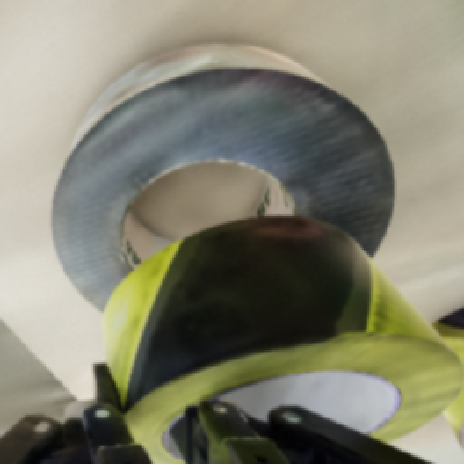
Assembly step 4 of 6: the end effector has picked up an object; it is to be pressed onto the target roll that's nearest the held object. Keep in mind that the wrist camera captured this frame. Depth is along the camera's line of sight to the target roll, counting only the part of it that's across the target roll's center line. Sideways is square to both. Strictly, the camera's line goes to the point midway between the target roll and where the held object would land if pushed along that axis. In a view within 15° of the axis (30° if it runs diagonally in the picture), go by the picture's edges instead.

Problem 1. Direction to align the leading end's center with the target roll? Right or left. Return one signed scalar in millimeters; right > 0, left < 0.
-4.1
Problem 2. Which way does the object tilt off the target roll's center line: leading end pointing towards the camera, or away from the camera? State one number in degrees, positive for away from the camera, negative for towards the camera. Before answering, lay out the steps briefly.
If it were straight, the object would be seen about 47° from end-on
It's seen about 57° from end-on
Its tail end leans 57 - 47 = 10° away from the camera, so its leading end points towards the camera
Answer: -10
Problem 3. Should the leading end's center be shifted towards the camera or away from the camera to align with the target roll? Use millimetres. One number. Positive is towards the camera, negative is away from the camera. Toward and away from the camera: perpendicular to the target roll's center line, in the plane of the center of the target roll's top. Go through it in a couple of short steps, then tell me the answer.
Leading end at [227, 312], target roll at [201, 238]
Gap along the axis ≈ 15.2 mm
Pushed straight on, it lands at [222, 289]
Its miss has a component of 53.8 px away from the camera
Scale that way ≈ 1.66 px/mm
Offset = 53.8 / 1.66 = 32.4 mm
Answer: 32.4
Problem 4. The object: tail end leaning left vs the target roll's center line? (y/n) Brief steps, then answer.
Leading end at [227, 312]
30 mm back along its center line: [254, 374]
If it were straight, that would be at [240, 368]
The difference has a component of 12.8 px right
At about 2.8 px/mm, that's 12.8 / 2.8 = 4.6 mm
Its tail end leans asin(4.6 / 30) = 9° that way, so its leading end points left
Answer: No
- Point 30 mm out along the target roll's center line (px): [210, 283]
